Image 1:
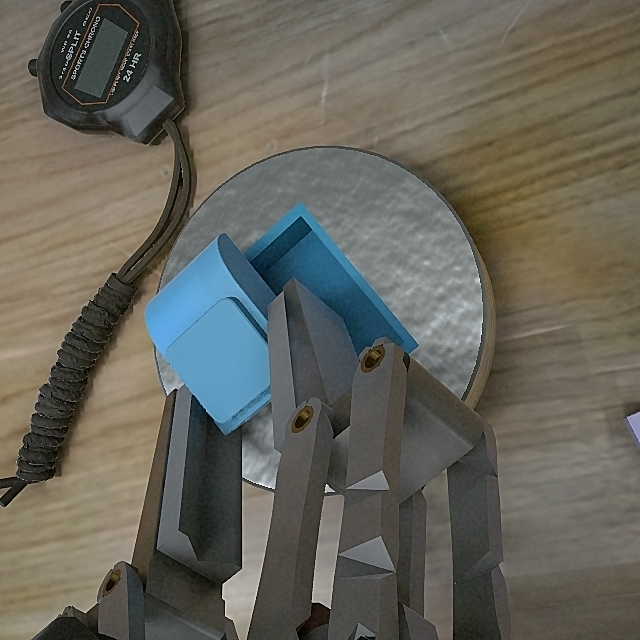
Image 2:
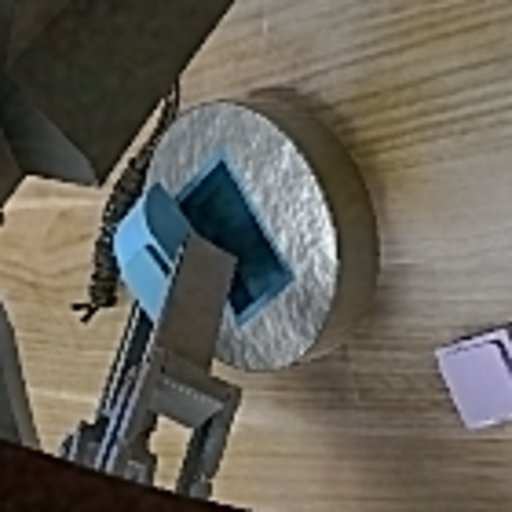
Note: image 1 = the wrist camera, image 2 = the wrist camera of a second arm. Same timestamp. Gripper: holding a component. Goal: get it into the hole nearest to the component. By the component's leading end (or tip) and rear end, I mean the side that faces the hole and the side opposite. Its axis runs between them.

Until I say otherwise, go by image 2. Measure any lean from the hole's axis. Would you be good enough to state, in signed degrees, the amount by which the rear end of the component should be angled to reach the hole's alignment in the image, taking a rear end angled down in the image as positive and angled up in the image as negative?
-16°
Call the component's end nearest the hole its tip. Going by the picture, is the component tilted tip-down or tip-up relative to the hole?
tip-up
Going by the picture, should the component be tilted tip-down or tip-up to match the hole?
tip-down
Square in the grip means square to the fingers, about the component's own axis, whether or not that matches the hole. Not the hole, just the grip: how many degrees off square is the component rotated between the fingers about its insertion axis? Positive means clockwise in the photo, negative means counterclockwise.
2°
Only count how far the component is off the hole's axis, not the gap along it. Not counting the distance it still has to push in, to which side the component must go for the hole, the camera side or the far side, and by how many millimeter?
To the camera side, 17.8 mm.
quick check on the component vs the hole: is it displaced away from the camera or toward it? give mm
away from the camera, 17.8 mm
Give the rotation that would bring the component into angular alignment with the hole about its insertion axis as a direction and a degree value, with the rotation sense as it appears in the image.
anticlockwise 2 deg
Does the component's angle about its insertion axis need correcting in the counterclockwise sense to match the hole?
Yes.
